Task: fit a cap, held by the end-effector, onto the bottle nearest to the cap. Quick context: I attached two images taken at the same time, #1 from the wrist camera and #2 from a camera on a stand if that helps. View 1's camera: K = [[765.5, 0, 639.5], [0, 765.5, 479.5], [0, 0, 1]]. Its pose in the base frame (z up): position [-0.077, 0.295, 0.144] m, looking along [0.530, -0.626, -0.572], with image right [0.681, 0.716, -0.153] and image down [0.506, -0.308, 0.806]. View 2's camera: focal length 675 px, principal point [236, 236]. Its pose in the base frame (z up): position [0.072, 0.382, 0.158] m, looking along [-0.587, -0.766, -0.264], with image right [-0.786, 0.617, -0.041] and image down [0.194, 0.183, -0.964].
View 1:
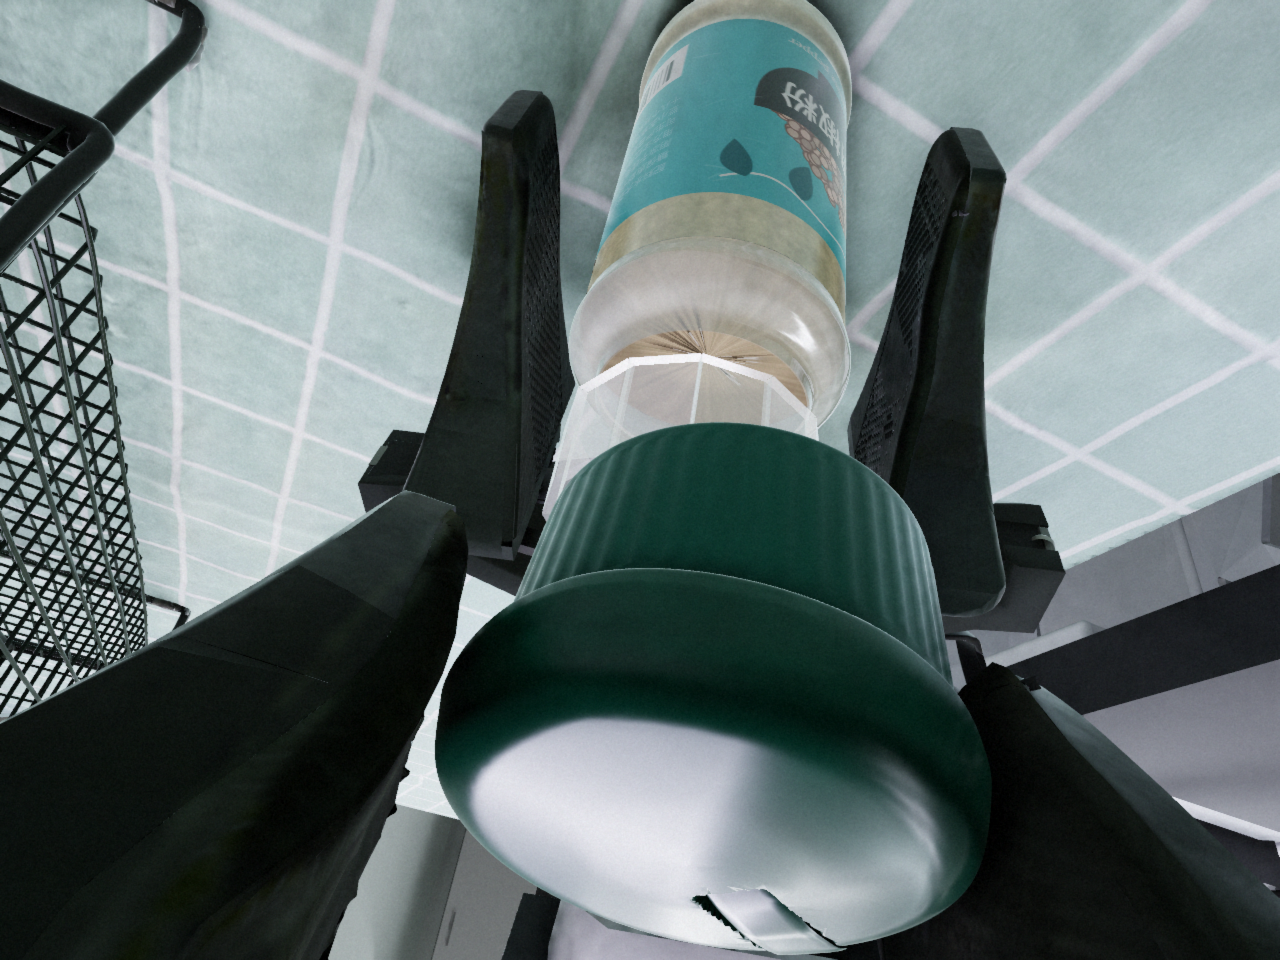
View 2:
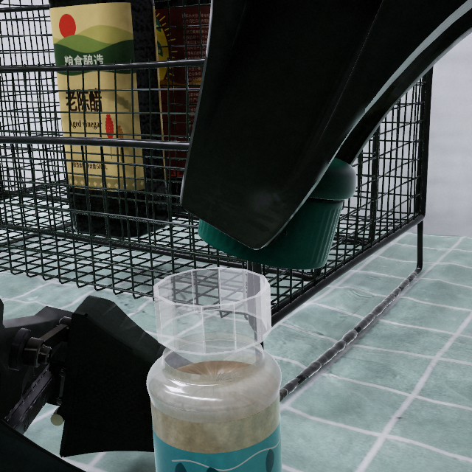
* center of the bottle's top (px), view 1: [677, 533]
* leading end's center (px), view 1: [730, 576]
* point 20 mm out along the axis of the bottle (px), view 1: [651, 705]
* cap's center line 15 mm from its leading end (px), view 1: [711, 724]
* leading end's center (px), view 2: [261, 245]
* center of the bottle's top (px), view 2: [210, 285]
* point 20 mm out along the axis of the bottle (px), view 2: [206, 212]
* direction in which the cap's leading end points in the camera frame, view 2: [-0.22, 0.94, 0.25]
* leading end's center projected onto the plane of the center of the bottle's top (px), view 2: [263, 292]
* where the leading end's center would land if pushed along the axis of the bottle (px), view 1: [741, 463]

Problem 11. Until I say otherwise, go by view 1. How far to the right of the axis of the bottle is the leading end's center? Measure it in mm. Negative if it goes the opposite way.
6

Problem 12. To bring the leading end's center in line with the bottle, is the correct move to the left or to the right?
left

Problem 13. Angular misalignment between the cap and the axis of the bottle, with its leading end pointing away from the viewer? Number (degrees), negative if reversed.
15

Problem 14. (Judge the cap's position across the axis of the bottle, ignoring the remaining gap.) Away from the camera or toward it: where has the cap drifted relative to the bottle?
Toward it

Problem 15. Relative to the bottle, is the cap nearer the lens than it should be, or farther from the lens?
Nearer

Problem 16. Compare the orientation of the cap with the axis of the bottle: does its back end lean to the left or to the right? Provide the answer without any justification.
left

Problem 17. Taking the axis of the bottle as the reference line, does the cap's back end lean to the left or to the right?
left

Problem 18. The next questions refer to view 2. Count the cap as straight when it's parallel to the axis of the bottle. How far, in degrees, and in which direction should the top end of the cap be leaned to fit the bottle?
15° to the left

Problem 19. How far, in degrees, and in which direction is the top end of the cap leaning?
15° to the right
